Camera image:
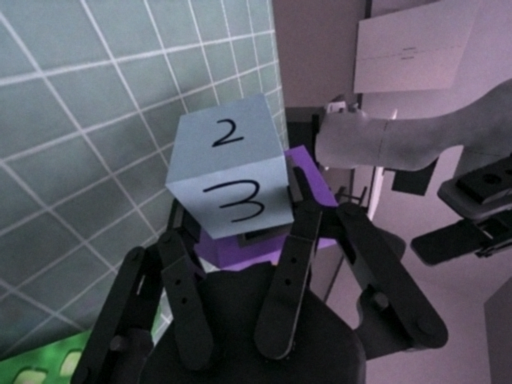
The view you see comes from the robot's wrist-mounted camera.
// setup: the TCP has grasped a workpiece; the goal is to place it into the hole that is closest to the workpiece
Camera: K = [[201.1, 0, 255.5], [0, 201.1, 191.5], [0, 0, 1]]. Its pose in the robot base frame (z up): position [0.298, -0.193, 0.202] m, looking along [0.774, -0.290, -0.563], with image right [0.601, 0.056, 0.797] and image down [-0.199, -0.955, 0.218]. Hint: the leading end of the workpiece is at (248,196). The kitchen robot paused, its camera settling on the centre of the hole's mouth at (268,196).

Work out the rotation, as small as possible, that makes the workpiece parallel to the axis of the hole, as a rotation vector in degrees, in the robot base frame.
[4, 2, 4]

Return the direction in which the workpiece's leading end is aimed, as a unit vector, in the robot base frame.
[0.60, -0.79, -0.13]

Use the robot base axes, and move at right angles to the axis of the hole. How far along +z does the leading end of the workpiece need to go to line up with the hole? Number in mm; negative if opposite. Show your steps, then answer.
Move right ≈ 17.5 mm, along [0.63, 0.36, 0.69]
Move to the far side ≈ 6.5 mm, along [0.43, 0.58, -0.69]
z: 17.5 × 0.69 + 6.5 × -0.69 = 7.6 mm
Answer: +7.6

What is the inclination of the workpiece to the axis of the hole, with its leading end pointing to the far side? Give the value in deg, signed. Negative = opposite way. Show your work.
If it were straight, the workpiece would be seen about 33° from end-on
It's seen about 39° from end-on
Its tail end leans 39 - 33 = 6° to the far side, so its leading end points to the near side
Answer: -6

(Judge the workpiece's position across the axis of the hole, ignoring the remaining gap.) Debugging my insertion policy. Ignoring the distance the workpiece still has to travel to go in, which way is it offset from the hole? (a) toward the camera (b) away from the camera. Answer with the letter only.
a

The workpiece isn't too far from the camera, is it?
No, it isn't.

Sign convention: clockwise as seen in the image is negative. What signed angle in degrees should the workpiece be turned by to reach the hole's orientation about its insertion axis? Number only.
7
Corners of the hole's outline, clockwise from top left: (229,179), (288,159), (316,217), (243,240)
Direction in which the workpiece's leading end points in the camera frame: [0.21, 0.60, 0.77]
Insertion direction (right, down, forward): [0.18, 0.53, 0.83]
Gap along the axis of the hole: 21.6 mm
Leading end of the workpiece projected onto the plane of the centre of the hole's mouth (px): (253,207)
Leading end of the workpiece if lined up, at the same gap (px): (265,184)
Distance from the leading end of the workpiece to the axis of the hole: 18.6 mm
